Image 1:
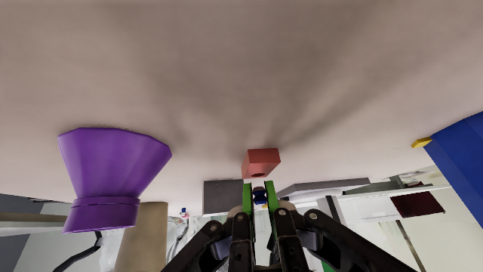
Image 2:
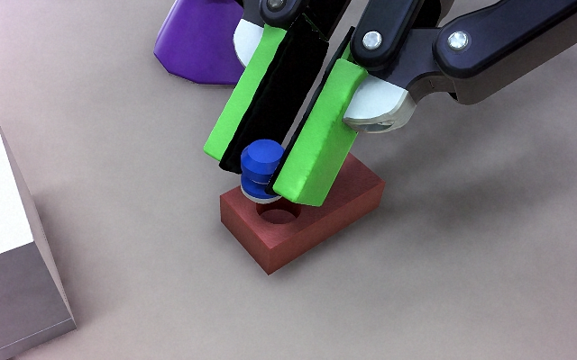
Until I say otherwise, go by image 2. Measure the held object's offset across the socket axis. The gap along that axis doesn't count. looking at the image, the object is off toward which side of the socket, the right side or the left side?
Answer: the left side
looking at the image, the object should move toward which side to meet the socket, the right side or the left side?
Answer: the right side
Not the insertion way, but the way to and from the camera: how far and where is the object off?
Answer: 4.0 mm too close to the camera
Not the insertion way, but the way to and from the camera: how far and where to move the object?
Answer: 4.0 mm farther from the camera
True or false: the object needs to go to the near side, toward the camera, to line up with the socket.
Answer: False
